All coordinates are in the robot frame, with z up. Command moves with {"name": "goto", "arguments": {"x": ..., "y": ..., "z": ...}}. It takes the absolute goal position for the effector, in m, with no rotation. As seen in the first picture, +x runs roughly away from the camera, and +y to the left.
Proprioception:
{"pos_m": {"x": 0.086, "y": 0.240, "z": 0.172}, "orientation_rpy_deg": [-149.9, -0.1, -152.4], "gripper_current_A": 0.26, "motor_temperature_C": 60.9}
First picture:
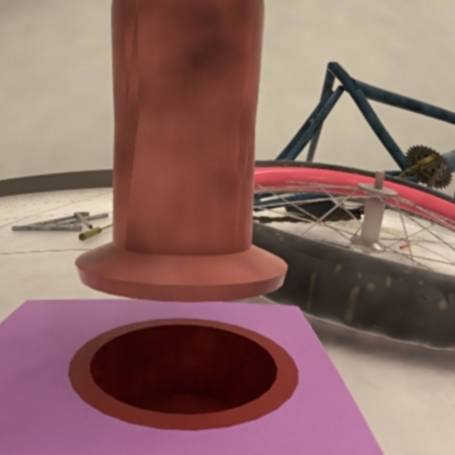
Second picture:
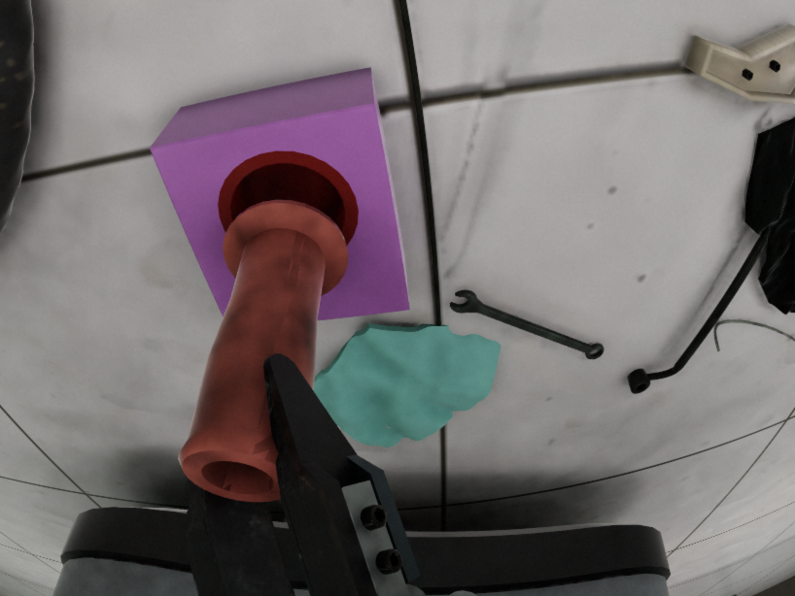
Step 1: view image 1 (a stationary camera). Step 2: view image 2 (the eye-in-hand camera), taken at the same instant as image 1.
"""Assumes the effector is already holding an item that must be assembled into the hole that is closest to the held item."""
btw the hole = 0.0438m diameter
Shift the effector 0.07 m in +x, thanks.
{"name": "goto", "arguments": {"x": 0.156, "y": 0.240, "z": 0.172}}

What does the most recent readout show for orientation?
[-149.9, -0.1, -152.4]

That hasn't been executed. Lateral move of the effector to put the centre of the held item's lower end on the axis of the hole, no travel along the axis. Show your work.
Now at {"x": 0.086, "y": 0.240, "z": 0.172}
Move by {"x": 0.002, "y": -0.001, "z": 0.000}
x: 0.086 + 0.002 = 0.088
y: 0.240 - 0.001 = 0.239
z: 0.172 + 0.000 = 0.172
Final answer: {"name": "goto", "arguments": {"x": 0.088, "y": 0.239, "z": 0.172}}
